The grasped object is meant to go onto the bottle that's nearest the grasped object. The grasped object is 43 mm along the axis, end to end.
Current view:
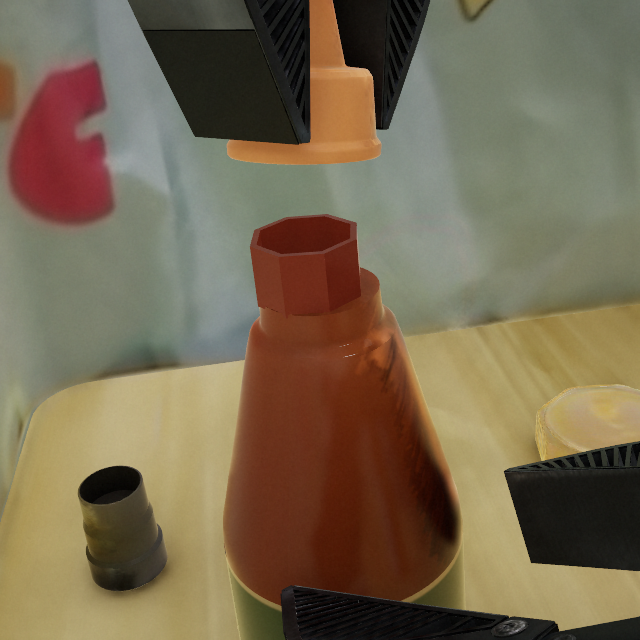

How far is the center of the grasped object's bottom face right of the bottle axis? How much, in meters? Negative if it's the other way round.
0.002
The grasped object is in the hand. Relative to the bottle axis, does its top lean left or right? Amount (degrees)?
Right, 5°
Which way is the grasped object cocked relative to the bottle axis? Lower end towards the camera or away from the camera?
Towards
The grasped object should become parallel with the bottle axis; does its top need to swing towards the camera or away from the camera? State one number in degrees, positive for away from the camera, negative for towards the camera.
-10
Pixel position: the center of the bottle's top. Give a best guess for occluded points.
(304, 234)
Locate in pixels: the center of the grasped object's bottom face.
(304, 155)
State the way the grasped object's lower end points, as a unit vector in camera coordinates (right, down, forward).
[0.00, 0.96, 0.29]
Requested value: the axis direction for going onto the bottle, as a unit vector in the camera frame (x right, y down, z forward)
[0.09, 0.88, 0.46]
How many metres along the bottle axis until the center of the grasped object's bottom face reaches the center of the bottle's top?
0.018 m
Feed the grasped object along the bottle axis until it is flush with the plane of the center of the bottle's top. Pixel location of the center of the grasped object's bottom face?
(312, 236)
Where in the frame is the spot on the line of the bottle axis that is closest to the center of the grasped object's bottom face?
(295, 154)
